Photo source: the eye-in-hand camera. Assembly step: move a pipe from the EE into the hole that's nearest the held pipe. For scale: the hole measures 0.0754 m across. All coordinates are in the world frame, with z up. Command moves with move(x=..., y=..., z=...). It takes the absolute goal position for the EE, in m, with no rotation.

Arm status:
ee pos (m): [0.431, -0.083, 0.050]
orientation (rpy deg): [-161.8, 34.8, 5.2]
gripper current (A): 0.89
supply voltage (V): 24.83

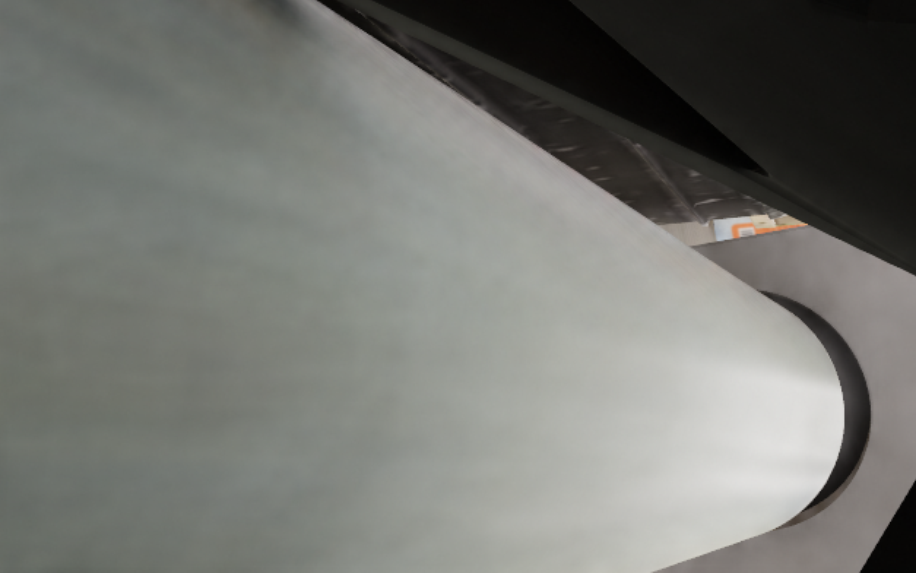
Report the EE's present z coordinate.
0.050 m
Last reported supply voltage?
24.83 V
